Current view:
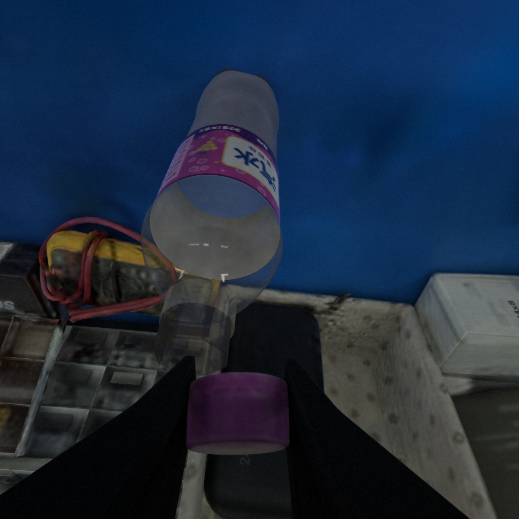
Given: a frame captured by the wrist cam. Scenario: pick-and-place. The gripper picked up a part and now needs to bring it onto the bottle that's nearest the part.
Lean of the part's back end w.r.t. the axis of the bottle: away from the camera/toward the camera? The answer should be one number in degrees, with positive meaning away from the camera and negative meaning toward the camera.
11
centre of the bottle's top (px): (191, 357)
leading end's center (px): (238, 386)
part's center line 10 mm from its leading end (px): (238, 422)
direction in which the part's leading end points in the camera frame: [-0.02, -0.81, 0.58]
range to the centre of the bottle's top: 11.8 cm
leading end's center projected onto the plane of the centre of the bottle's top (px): (240, 362)
